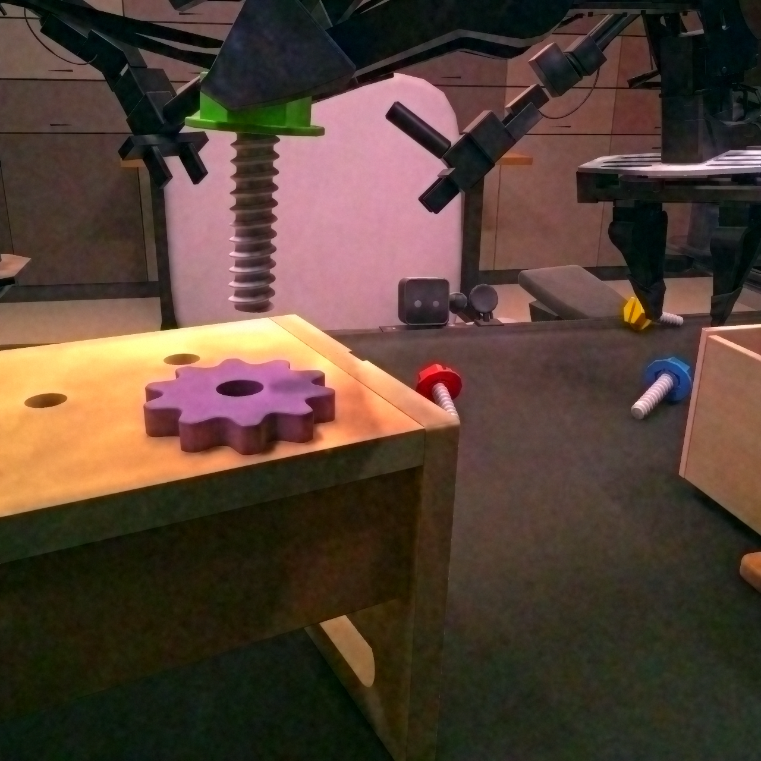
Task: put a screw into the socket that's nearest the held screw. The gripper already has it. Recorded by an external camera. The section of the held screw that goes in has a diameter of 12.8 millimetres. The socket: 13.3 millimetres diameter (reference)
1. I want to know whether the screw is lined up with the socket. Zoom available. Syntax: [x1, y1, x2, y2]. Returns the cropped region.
[60, 130, 390, 460]
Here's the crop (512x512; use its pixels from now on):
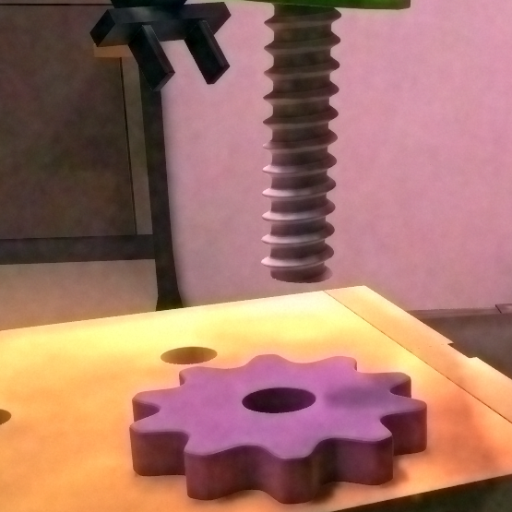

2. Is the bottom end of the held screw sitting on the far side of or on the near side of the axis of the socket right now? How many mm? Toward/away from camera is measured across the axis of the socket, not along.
near side, 2 mm

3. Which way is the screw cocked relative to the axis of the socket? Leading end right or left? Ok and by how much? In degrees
left, 4°

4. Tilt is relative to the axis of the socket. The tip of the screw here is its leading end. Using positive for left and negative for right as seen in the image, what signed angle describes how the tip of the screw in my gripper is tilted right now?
4°

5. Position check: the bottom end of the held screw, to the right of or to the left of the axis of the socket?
right

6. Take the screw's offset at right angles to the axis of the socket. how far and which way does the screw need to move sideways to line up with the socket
5 mm left

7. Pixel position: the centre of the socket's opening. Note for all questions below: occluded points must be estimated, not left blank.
[279, 399]

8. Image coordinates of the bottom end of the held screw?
[300, 276]

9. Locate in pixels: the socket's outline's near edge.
[279, 412]

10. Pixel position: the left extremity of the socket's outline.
[241, 401]

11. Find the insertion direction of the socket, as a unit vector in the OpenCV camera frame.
[-0.01, 0.94, 0.35]

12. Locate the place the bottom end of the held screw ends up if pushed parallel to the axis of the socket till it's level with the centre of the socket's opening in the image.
[306, 401]
